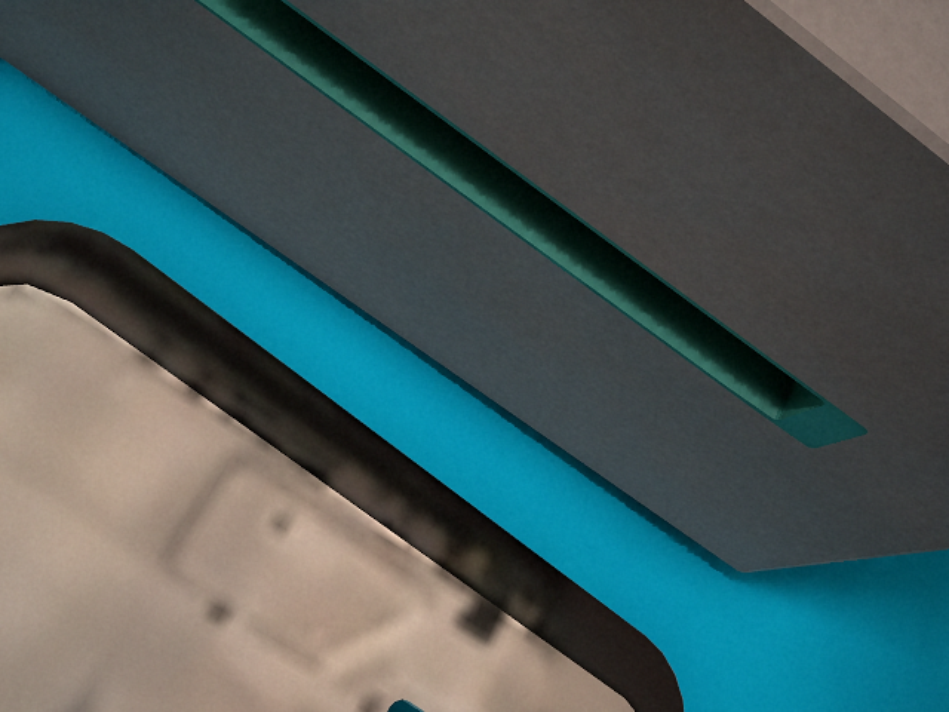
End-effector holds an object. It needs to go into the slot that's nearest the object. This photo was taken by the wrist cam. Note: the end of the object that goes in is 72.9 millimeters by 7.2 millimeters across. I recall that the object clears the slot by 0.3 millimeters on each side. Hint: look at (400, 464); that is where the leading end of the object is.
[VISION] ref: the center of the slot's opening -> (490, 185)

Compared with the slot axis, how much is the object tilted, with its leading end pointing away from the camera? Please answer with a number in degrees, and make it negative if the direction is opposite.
+0.6

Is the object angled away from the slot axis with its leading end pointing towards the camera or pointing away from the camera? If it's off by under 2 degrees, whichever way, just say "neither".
neither

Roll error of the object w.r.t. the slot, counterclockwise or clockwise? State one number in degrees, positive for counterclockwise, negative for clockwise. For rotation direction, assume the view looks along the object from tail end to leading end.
-9.8

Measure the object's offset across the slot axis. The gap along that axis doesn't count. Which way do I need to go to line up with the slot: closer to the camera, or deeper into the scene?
Closer to the camera.
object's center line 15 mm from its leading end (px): (304, 622)
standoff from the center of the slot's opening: 25 mm
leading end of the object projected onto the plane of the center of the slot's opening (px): (535, 243)
